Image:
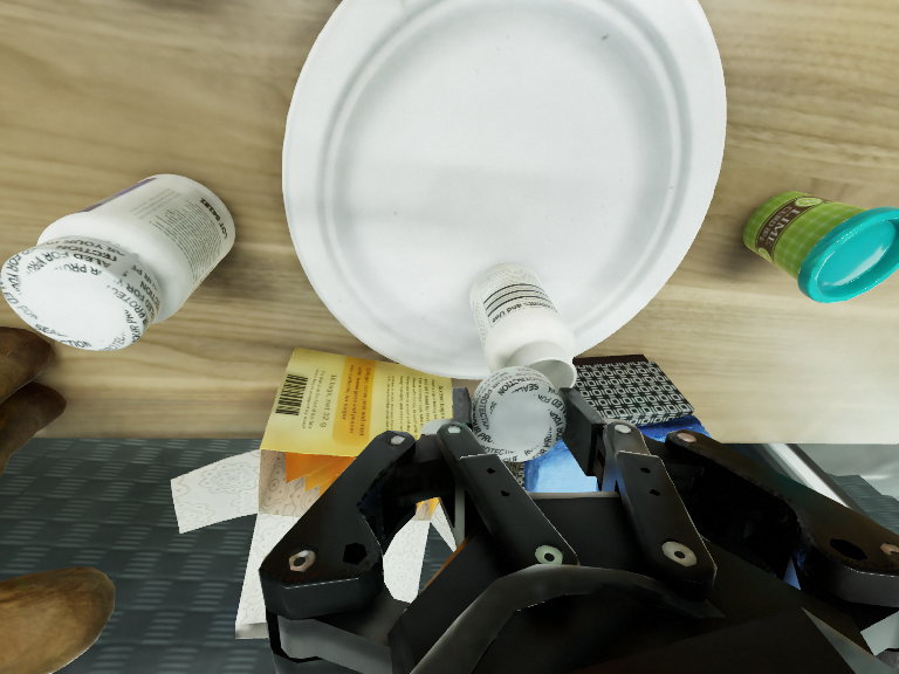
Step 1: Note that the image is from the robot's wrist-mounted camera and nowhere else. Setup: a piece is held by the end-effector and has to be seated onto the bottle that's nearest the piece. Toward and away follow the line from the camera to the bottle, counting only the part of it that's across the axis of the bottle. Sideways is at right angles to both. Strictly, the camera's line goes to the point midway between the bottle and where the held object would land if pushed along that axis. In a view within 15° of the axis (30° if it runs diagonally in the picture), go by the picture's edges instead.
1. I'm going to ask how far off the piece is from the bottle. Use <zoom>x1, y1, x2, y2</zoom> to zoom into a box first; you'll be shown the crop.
<zoom>380, 270, 630, 520</zoom>
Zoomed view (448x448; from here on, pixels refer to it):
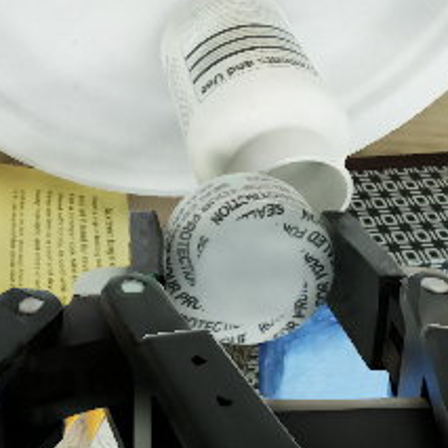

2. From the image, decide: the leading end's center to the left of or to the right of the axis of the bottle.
left

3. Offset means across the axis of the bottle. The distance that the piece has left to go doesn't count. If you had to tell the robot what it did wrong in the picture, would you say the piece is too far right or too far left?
I'd say it's too far left.

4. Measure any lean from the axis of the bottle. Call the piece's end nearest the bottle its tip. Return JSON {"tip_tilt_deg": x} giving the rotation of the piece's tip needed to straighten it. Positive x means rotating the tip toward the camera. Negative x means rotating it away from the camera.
{"tip_tilt_deg": 20.0}

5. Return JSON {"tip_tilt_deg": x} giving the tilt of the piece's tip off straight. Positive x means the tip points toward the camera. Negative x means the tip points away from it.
{"tip_tilt_deg": -20.0}

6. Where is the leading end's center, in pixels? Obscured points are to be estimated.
(240, 239)

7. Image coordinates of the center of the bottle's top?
(293, 202)

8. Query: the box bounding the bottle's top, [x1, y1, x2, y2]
[233, 156, 353, 244]

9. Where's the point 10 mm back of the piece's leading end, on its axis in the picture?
(247, 260)

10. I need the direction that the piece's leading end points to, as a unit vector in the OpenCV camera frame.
[0.00, -0.32, 0.95]

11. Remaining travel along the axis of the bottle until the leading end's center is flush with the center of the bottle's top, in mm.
6.6 mm

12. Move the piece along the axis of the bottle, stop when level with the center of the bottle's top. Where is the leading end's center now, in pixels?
(233, 221)

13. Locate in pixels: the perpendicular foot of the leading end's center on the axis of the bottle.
(301, 220)
